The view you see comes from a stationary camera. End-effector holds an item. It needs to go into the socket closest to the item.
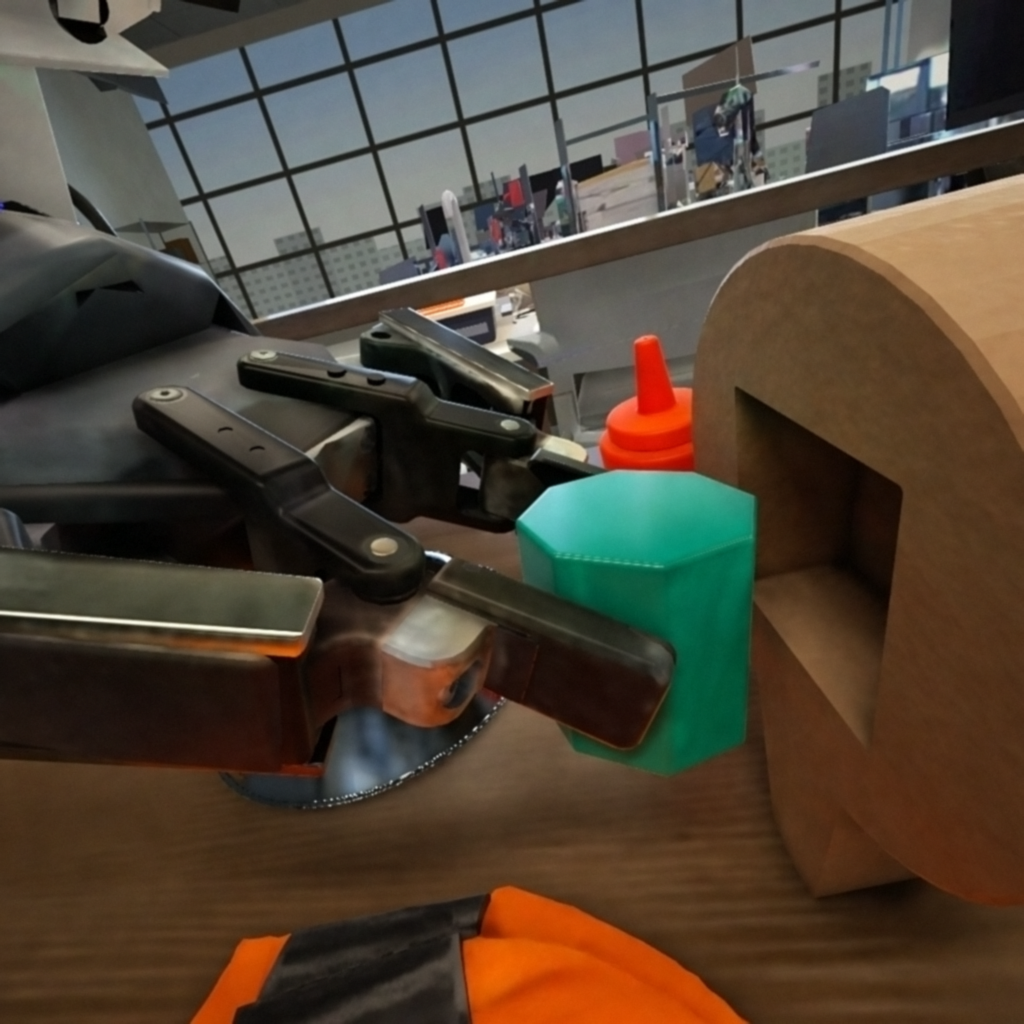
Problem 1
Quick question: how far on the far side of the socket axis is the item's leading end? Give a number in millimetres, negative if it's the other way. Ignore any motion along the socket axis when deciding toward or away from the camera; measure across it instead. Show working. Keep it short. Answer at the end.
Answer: Leading end at (751, 621), socket at (796, 552)
Gap along the axis ≈ 8.0 mm
Pushed straight in, it lands at (798, 611)
Its miss has a component of 17.2 px away from the camera
Scale that way ≈ 2.56 px/mm
Offset = 17.2 / 2.56 = 6.7 mm
=> 6.7
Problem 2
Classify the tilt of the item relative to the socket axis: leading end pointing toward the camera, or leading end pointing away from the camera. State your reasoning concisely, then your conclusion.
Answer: If it were straight, the item would be seen about 73° from end-on
It's seen about 90° from end-on
Its rear end leans 90 - 73 = 17° away from the camera, so its leading end points toward the camera
=> toward
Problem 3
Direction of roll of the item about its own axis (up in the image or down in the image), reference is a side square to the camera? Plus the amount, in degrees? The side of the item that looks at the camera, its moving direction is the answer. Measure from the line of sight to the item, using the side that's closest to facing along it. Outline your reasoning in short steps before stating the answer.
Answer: Across its leading end, its midline runs from (746, 712) to (756, 514)
Square to the camera, that would run from (744, 745) to (756, 505)
So it's rolled about 35° down in the image
=> down, 35 deg
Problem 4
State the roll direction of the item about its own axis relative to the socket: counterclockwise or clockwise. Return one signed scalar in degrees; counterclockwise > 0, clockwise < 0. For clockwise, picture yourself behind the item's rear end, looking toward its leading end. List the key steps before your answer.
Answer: Across its leading end, its midline runs from (746, 712) to (756, 514)
Matched to the socket, that would run from (746, 703) to (756, 521)
So it's rolled about 7° counterclockwise
=> 7
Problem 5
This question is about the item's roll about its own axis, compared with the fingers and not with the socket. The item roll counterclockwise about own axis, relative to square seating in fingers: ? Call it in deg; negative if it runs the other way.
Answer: 7
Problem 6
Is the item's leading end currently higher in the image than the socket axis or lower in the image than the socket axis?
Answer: lower
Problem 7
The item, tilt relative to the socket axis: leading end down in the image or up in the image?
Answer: down
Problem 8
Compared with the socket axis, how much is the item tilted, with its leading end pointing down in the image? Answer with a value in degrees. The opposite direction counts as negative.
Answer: 20
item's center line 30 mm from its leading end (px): (579, 601)
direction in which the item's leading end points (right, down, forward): [0.91, 0.05, -0.41]
